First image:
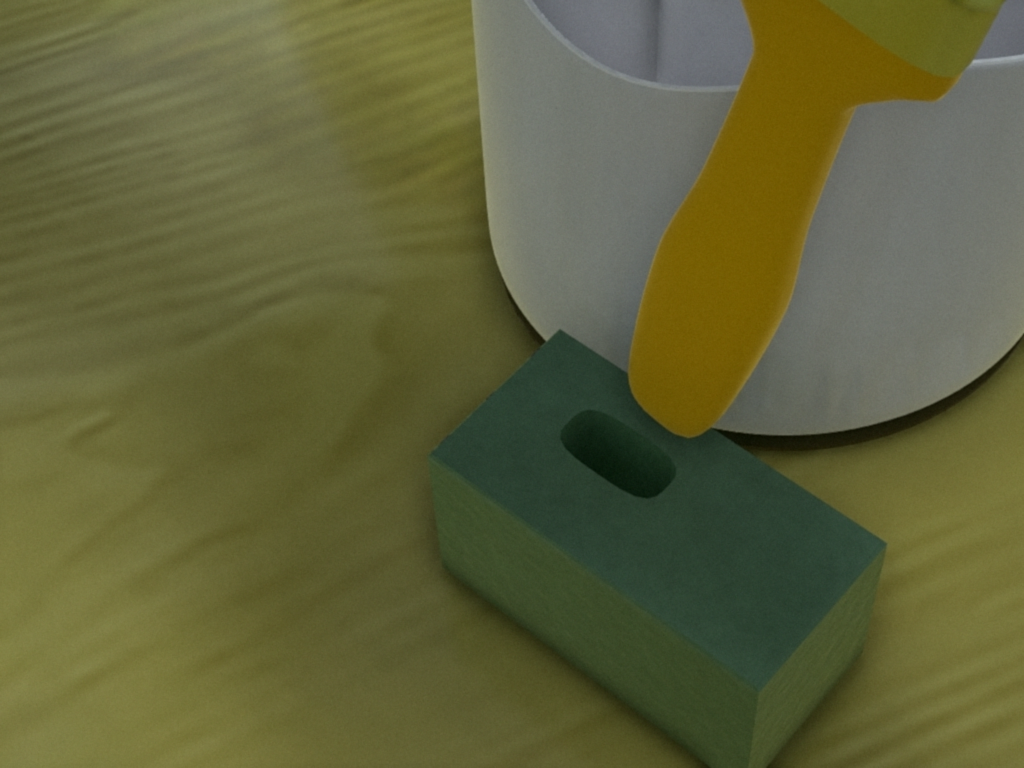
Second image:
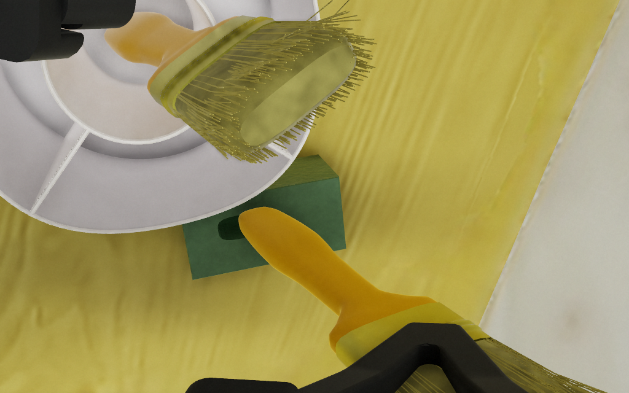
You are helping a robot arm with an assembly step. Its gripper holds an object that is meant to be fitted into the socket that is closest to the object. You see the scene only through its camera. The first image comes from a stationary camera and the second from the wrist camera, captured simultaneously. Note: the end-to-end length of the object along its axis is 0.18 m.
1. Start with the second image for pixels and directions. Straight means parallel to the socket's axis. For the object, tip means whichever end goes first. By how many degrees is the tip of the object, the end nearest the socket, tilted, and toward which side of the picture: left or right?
12° to the left
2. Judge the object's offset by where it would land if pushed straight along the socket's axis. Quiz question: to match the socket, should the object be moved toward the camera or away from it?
Away from it
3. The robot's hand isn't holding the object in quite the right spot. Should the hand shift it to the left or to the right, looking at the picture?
It should shift it to the left.
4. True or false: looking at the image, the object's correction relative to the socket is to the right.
False
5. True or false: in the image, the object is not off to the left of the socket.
True
